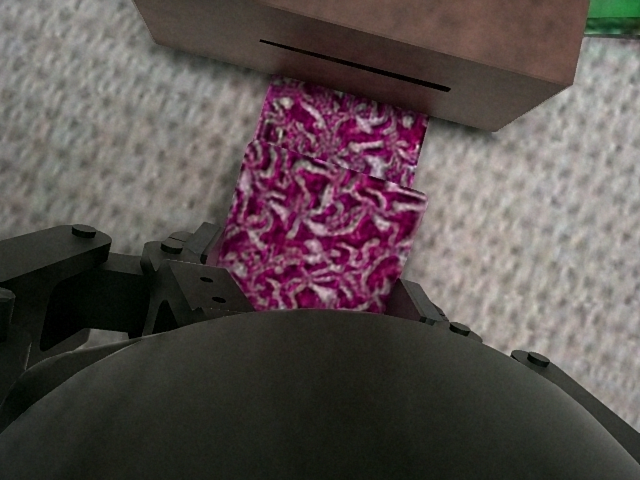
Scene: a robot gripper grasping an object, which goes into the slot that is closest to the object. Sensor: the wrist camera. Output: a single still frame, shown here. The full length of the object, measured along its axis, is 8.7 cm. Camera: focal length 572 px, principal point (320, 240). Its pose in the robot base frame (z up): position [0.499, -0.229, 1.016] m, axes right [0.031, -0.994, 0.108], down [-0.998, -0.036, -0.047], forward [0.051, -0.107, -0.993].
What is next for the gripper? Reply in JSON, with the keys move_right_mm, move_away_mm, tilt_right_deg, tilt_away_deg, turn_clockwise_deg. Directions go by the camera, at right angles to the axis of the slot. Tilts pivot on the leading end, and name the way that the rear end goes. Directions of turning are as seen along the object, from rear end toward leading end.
{"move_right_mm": -2.8, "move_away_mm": 0.1, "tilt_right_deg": 4, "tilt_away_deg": -17, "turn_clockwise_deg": 0}

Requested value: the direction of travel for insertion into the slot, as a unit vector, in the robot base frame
[0.98, -0.20, 0.00]

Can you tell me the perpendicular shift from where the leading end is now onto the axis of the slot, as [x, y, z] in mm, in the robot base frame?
[0.6, 2.7, -0.3]

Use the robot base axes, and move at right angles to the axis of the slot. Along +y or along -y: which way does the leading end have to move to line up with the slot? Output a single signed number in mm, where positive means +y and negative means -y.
2.7

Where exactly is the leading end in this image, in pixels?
(341, 166)

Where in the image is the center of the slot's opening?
(355, 65)

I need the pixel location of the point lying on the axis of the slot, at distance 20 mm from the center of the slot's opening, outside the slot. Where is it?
(340, 128)

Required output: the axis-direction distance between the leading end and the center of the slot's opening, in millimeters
31.2

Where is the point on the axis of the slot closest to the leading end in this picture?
(332, 164)

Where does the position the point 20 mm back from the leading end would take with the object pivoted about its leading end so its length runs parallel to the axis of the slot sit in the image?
(325, 231)

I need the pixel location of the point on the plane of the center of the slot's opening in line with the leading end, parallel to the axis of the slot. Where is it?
(364, 67)
